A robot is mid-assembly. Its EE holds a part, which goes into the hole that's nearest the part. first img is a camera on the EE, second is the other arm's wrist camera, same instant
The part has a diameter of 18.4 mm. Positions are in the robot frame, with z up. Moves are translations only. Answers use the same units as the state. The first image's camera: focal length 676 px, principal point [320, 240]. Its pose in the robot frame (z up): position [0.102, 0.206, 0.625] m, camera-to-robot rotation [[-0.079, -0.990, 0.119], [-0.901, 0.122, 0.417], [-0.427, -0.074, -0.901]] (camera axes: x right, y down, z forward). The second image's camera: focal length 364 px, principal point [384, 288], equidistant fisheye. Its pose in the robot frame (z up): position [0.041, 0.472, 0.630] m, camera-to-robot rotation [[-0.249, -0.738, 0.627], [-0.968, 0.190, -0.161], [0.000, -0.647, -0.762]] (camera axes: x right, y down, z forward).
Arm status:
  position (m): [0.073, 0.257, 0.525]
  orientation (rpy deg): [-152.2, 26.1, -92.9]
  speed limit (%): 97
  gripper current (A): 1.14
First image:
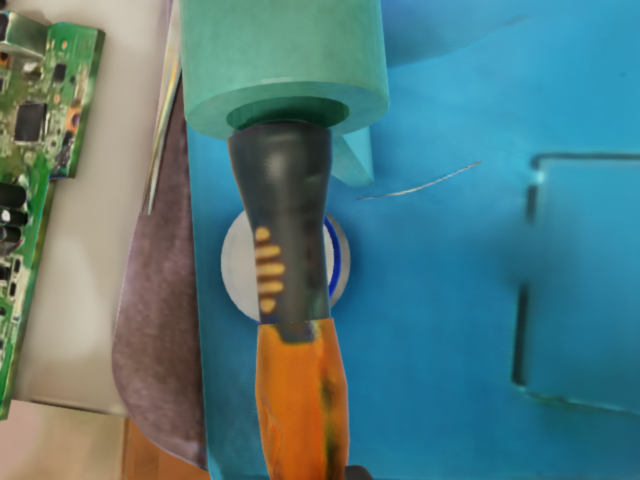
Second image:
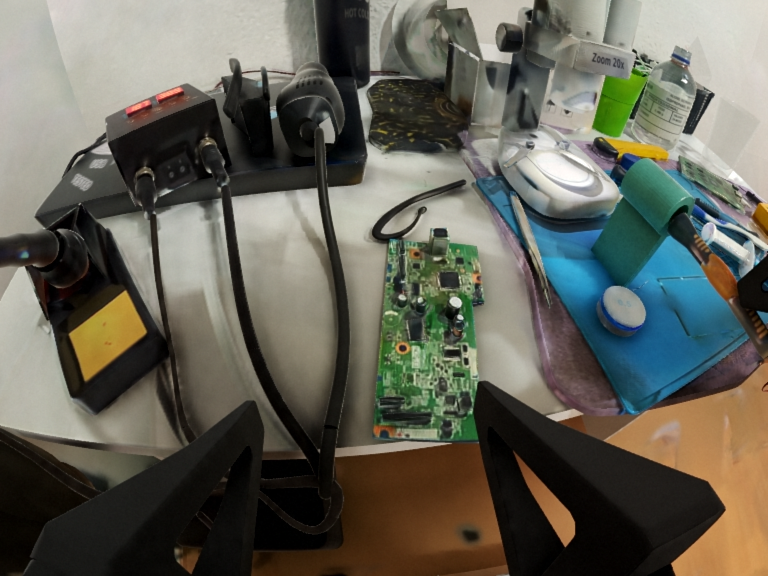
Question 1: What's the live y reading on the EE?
0.257
